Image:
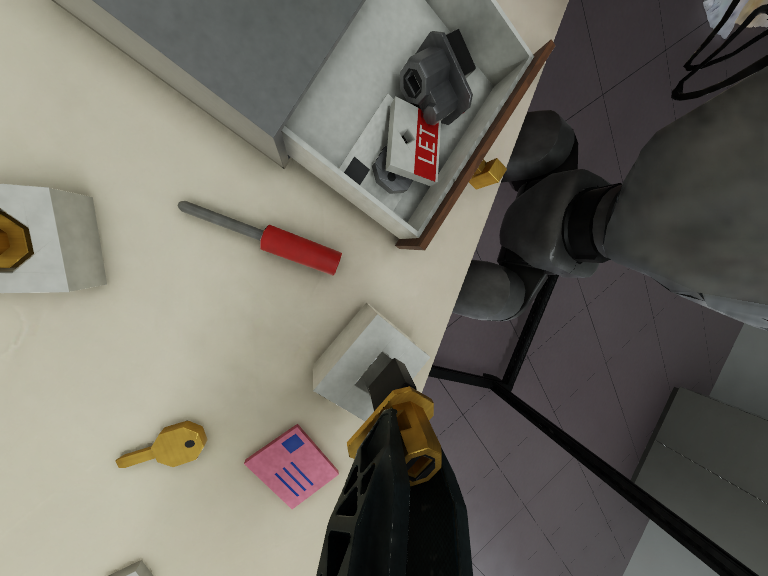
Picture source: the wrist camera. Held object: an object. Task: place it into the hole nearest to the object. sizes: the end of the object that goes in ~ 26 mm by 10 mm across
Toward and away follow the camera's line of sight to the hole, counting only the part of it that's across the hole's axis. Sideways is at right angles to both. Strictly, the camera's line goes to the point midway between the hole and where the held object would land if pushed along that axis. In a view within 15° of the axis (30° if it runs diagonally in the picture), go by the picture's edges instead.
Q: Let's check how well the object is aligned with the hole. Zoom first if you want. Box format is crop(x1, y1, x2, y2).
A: crop(330, 310, 530, 510)
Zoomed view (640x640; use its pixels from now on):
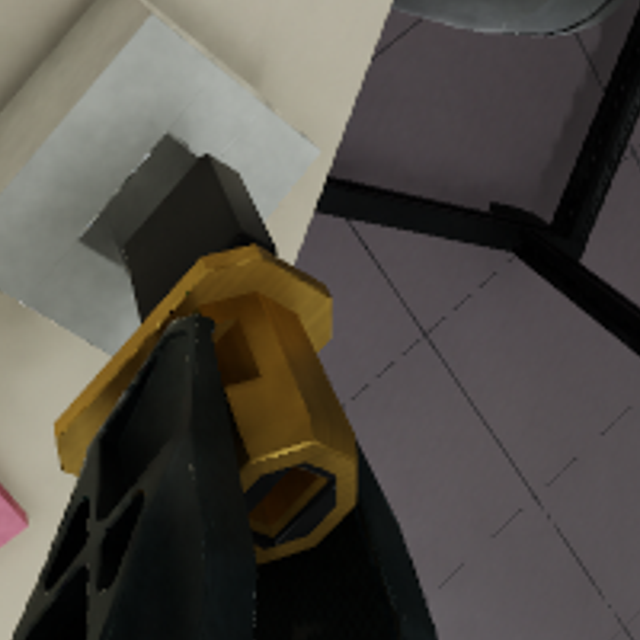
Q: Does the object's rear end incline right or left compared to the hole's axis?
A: left
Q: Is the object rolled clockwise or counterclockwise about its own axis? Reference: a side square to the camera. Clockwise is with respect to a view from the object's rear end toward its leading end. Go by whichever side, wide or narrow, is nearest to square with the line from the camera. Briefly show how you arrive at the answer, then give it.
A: Across its leading end, its midline runs from (138, 256) to (222, 160)
Square to the camera, that would run from (117, 233) to (241, 184)
So it's rolled about 34° counterclockwise
Answer: counterclockwise
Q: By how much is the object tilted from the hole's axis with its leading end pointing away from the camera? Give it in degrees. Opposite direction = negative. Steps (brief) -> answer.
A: Leading end at (180, 208)
50 mm back along its center line: (266, 453)
If it were straight, that would be at (292, 404)
The difference has a component of 29.7 px away from the camera
At about 5.72 px/mm, that's 29.7 / 5.72 = 5.2 mm
Its rear end leans asin(5.2 / 50) = 6° that way, so its leading end points towards the camera
Answer: -6
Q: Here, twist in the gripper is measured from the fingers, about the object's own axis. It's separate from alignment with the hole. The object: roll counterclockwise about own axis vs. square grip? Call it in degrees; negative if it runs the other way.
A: 1
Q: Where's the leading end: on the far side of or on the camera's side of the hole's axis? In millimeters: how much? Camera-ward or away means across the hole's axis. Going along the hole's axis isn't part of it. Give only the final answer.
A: 7.1 mm to the camera's side
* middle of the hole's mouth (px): (146, 201)
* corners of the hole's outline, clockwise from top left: (167, 131), (212, 164), (125, 270), (78, 239)
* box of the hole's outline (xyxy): [78, 131, 212, 270]
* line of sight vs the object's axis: 41°
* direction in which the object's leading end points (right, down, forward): [-0.22, -0.32, 0.92]
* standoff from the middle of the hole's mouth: 18.7 mm
